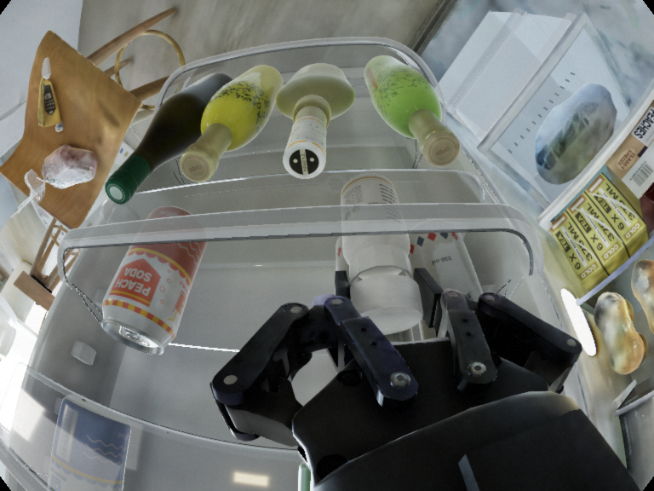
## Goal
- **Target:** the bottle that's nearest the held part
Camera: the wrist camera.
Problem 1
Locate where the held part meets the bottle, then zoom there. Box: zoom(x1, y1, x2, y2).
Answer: zoom(350, 190, 490, 330)
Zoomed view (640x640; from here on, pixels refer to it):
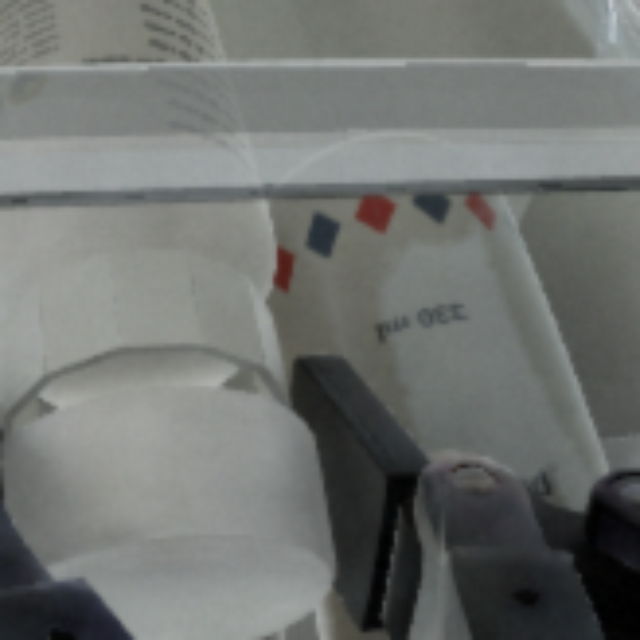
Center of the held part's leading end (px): [147, 474]
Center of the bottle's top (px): [145, 436]
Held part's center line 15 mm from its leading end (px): [160, 580]
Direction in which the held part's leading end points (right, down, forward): [-0.01, -0.79, 0.62]
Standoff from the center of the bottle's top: 3.4 mm
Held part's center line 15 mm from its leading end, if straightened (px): [158, 577]
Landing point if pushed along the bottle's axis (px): [144, 452]
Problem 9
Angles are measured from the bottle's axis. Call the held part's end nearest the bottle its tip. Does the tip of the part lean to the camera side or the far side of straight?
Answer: It leans to the camera side, by 4.2°.
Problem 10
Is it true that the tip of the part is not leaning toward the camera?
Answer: No
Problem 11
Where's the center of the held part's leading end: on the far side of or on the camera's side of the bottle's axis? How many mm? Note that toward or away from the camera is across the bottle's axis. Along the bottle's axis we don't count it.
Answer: Far side, 3.9 mm
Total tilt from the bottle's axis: 4.2°
